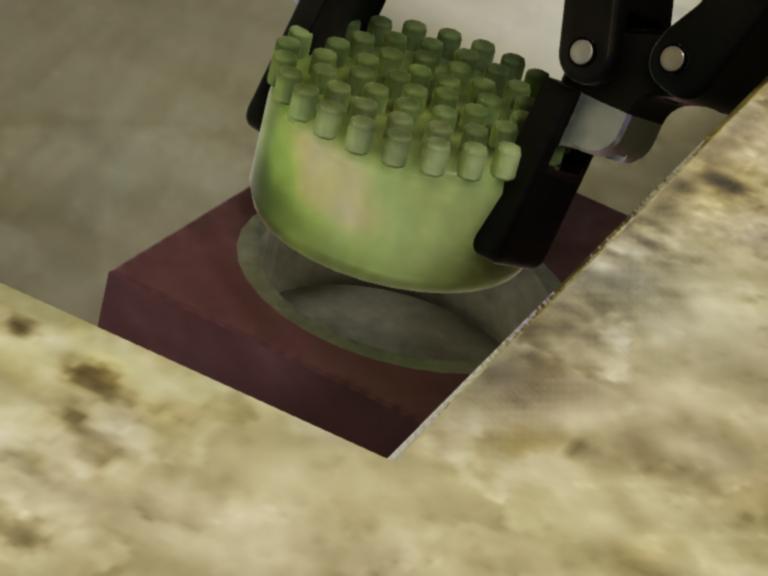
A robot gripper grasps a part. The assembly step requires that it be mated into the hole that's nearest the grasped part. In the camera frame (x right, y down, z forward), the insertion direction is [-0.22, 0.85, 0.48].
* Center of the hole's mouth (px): (406, 278)
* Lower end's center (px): (389, 228)
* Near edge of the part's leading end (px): (372, 290)
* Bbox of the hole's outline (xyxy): [259, 203, 552, 361]
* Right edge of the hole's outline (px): (552, 317)
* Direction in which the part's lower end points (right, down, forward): [-0.22, 0.86, 0.45]
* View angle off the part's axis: 64°
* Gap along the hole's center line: 9 mm
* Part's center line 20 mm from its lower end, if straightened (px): (411, 144)
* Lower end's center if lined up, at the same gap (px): (416, 241)
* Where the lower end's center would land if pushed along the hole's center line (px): (379, 266)

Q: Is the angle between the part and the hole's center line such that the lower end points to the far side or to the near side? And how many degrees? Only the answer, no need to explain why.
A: 1° to the near side

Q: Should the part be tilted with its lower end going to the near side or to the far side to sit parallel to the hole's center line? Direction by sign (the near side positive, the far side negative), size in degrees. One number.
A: -1

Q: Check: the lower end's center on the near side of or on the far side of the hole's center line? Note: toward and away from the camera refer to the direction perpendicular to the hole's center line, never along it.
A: Far side

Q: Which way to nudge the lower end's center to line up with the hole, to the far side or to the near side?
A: Near side
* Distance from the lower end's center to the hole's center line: 7 mm
